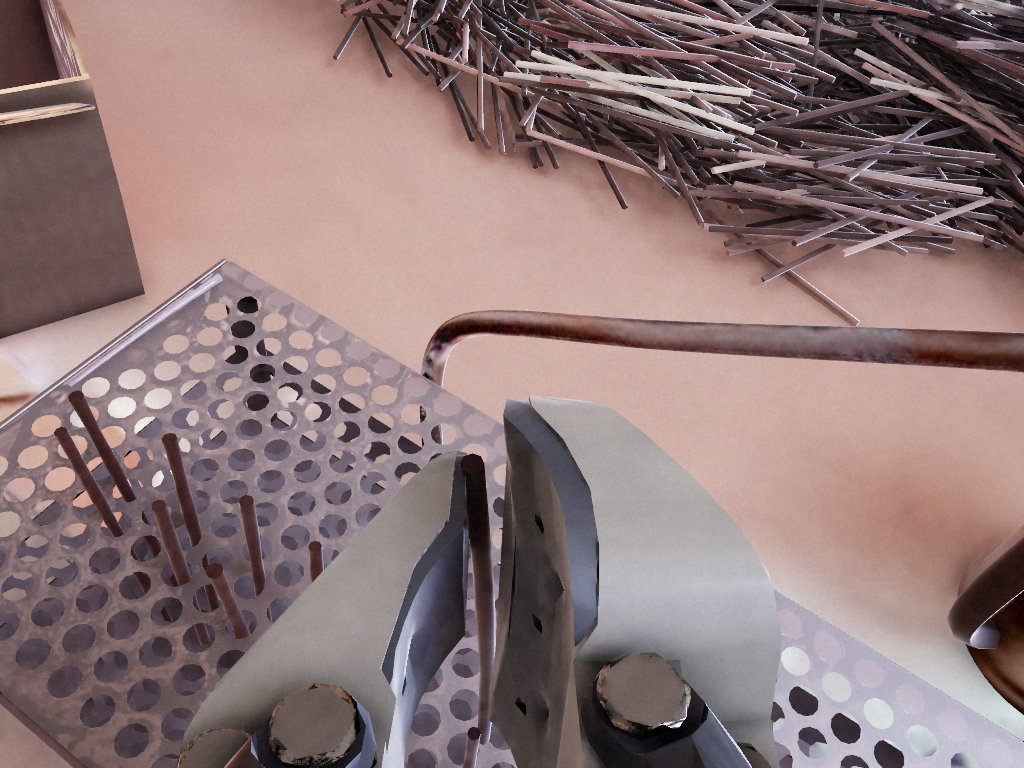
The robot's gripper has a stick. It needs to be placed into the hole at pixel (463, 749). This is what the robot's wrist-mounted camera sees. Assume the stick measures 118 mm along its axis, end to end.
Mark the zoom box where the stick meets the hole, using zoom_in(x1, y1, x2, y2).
zoom_in(400, 658, 510, 768)
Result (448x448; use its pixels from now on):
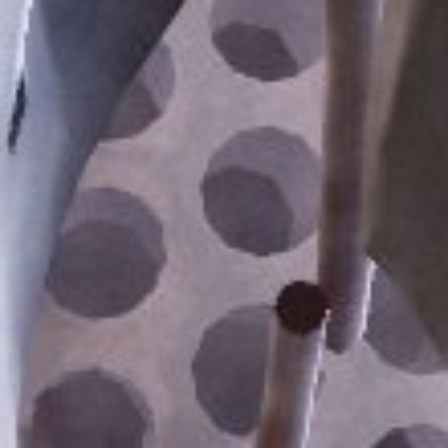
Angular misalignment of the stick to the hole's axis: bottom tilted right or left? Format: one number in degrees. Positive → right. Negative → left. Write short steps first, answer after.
Bottom at (339, 328)
30 mm back along its center line: (332, 151)
If it were straight, that would be at (385, 149)
The difference has a component of 51.0 px left
At about 19.83 px/mm, that's 51.0 / 19.83 = 2.6 mm
Its back end leans asin(2.6 / 30) = 5° that way, so its bottom points right
Answer: 5
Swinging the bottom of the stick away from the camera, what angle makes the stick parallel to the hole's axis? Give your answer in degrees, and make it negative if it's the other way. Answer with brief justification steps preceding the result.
If it were straight, the stick would be seen about 17° from end-on
It's seen about 16° from end-on
Its back end leans 17 - 16 = 1° toward the camera, so its bottom points away from the camera
Answer: -1
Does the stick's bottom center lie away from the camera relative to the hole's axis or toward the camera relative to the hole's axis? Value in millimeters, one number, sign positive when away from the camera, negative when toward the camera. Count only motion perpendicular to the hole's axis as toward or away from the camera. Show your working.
Bottom at (339, 328), hole at (258, 371)
Gap along the axis ≈ 14.9 mm
Pushed straight in, it lands at (320, 402)
Its miss has a component of 15.1 px toward the camera
Scale that way ≈ 17.26 px/mm
Offset = 15.1 / 17.26 = 0.9 mm
Answer: -0.9
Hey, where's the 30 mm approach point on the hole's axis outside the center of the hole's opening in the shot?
(291, 209)
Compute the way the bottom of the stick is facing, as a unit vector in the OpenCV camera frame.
[-0.01, 0.61, 0.79]
